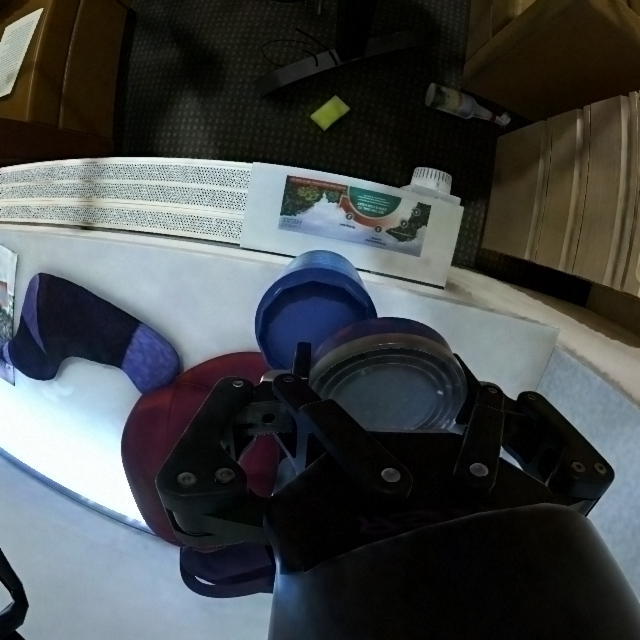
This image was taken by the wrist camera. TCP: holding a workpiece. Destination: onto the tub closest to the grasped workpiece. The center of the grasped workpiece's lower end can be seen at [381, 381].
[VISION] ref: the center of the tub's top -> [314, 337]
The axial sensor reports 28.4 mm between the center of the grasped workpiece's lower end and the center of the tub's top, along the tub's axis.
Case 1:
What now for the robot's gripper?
Tilt the workpiece's back end 3° right and 13° toward the camera, pivoting on its leading end. Move the workpiece 31.4 mm left and 15.9 mm toward the camera. Then push it straight on.

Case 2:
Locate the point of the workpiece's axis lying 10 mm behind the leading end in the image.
[384, 396]

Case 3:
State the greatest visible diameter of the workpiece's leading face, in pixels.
149 px

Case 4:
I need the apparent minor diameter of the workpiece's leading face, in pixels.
109 px

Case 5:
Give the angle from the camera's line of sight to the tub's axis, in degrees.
22°

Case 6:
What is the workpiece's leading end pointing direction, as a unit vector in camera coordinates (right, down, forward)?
[0.05, -0.53, 0.85]

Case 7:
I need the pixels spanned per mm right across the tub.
1.8

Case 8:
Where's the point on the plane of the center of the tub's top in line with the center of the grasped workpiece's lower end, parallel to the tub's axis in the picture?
[374, 356]

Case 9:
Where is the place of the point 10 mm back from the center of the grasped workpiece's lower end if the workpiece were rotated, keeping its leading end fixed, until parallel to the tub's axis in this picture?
[385, 392]

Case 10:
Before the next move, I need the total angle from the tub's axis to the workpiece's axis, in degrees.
13°
